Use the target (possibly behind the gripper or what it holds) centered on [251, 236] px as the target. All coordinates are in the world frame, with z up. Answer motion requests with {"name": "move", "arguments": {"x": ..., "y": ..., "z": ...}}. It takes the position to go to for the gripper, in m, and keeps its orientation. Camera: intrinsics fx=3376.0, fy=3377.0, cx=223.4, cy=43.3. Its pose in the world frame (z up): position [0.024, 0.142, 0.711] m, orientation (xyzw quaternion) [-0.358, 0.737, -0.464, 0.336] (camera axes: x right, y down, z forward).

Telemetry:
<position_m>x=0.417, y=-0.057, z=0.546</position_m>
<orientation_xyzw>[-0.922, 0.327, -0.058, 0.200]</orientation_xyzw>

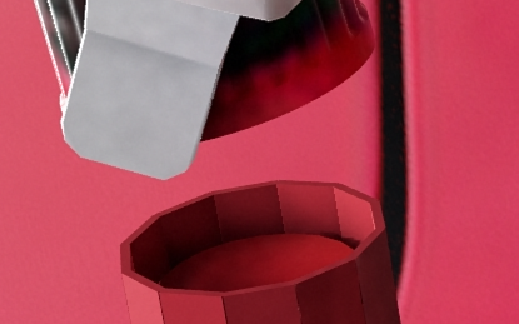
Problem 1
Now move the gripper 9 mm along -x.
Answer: {"name": "move", "arguments": {"x": 0.408, "y": -0.057, "z": 0.546}}

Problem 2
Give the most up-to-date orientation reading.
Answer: [-0.922, 0.327, -0.058, 0.200]

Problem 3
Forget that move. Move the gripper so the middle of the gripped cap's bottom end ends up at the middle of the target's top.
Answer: {"name": "move", "arguments": {"x": 0.415, "y": -0.057, "z": 0.523}}
